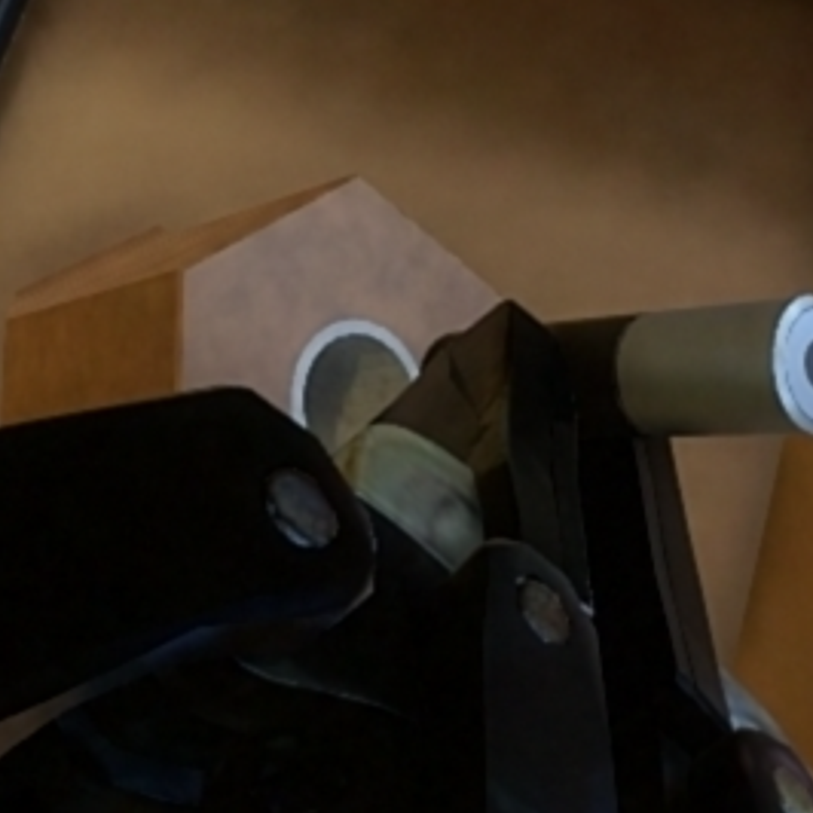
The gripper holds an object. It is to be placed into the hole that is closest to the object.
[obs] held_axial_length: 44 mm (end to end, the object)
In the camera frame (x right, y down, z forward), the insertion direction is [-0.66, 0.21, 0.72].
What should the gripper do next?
Swing the object's back end 3 deg up in the image, pivoting on its leading end. Shift the object 5.9 mm farther from the camera. Then guide it straight in.

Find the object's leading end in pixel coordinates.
(455, 386)

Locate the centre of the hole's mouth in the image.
(361, 404)

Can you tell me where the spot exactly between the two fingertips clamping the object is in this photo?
(509, 430)

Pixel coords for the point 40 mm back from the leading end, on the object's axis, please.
(791, 368)

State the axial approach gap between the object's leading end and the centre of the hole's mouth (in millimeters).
23.5 mm

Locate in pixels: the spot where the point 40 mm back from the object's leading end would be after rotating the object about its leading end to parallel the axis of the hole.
(785, 339)

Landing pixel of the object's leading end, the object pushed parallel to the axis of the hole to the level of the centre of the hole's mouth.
(317, 405)
